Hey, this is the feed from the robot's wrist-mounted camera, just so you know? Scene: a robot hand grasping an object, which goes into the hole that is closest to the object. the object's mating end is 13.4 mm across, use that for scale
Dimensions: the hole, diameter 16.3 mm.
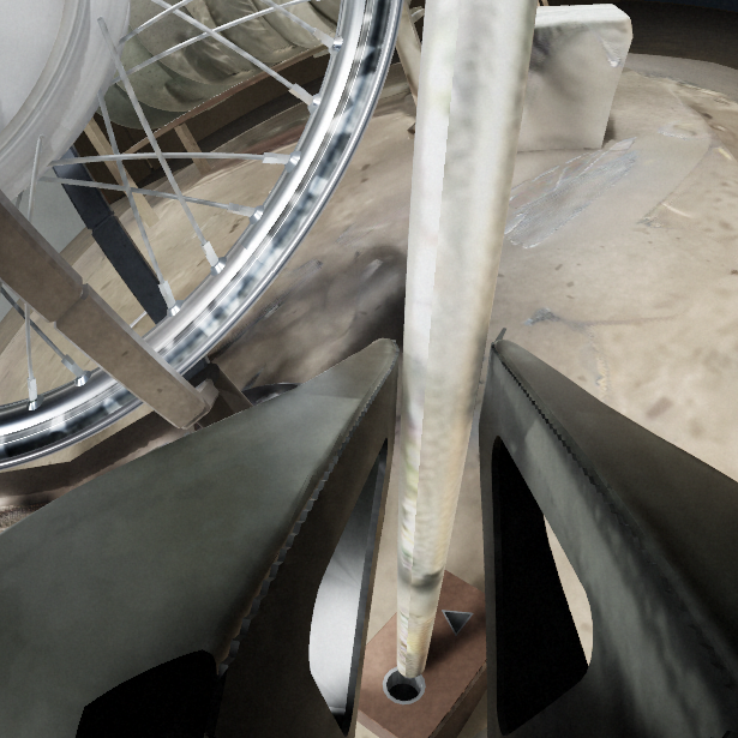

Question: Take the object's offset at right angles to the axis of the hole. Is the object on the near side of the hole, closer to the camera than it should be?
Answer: No

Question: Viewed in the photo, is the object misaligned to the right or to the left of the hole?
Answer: Right

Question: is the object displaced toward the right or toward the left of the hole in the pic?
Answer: toward the right

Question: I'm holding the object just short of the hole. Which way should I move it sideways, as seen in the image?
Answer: Left.

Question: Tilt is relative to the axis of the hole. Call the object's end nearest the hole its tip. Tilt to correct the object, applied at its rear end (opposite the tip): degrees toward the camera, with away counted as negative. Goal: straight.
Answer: -5.0°

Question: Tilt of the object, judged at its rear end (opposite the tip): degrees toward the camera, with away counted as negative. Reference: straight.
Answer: 5.0°

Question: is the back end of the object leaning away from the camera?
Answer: no
